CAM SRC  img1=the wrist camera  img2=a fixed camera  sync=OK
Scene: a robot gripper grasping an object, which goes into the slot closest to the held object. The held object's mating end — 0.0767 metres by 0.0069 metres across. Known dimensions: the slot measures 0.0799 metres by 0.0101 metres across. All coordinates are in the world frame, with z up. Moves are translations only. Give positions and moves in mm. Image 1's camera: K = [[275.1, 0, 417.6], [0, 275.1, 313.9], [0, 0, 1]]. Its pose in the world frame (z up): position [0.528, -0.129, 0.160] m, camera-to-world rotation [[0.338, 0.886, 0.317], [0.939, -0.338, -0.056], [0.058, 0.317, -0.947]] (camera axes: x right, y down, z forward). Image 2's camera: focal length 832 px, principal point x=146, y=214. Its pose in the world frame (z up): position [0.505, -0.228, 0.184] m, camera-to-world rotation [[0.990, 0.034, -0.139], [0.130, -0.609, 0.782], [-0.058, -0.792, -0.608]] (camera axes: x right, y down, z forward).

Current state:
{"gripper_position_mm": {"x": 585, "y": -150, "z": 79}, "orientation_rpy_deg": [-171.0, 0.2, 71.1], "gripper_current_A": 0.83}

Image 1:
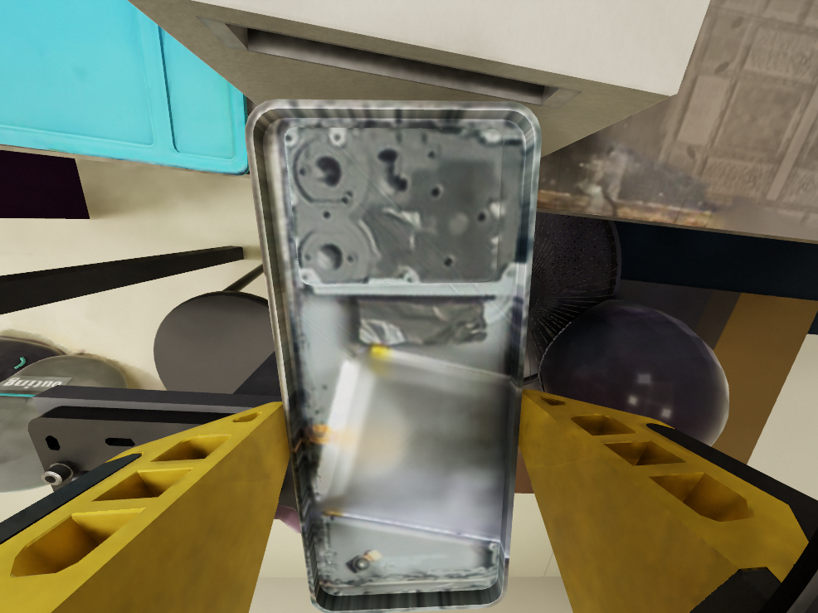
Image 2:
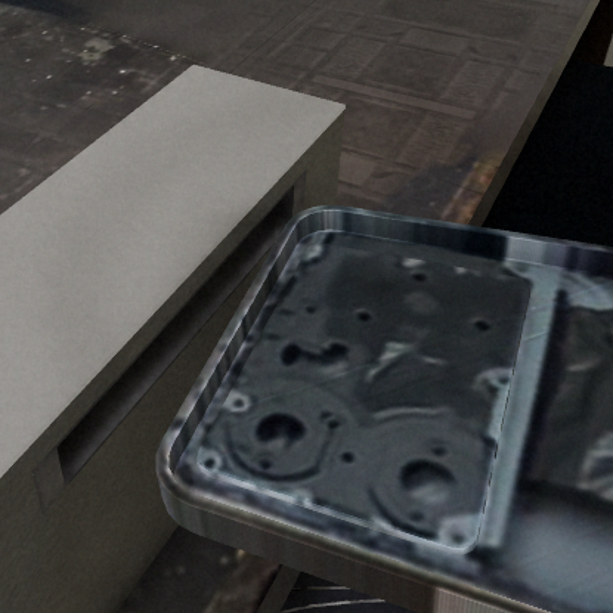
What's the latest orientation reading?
[-171.0, 0.2, 71.1]
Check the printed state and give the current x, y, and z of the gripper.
{"x": 585, "y": -150, "z": 79}
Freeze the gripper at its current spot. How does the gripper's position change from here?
{"x": 0, "y": 0, "z": 0}
